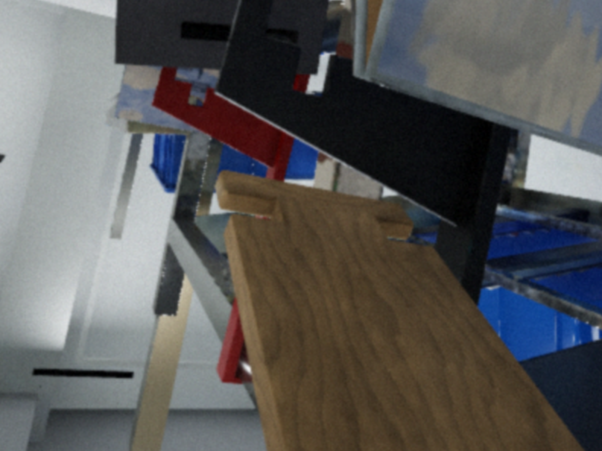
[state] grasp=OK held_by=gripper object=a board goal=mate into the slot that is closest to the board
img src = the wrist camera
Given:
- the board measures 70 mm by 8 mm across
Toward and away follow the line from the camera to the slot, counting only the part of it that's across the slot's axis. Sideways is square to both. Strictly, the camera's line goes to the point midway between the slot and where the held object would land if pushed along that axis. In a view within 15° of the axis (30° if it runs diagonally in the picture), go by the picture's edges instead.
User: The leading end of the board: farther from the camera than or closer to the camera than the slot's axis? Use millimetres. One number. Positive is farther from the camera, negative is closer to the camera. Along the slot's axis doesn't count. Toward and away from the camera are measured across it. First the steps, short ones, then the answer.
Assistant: Leading end at (313, 195), slot at (241, 34)
Gap along the axis ≈ 170.7 mm
Pushed straight in, it lands at (241, 50)
Its miss has a component of 14.0 px farther from the camera
Scale that way ≈ 1.54 px/mm
Offset = 14.0 / 1.54 = 9.1 mm
Final answer: 9.1

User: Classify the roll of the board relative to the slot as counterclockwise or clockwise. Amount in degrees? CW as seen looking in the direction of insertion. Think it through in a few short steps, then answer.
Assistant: Across its leading end, its midline runs from (216, 177) to (397, 211)
Matched to the slot, that would run from (211, 197) to (403, 194)
So it's rolled about 12° clockwise
Final answer: Clockwise, 12°
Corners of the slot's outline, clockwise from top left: (181, 21), (299, 30), (296, 46), (180, 38)
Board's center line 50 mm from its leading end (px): (362, 294)
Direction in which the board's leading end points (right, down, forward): [-0.28, -0.36, 0.89]
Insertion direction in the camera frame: [-0.28, -0.37, 0.89]
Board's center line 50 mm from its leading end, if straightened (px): (361, 294)
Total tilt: 0°
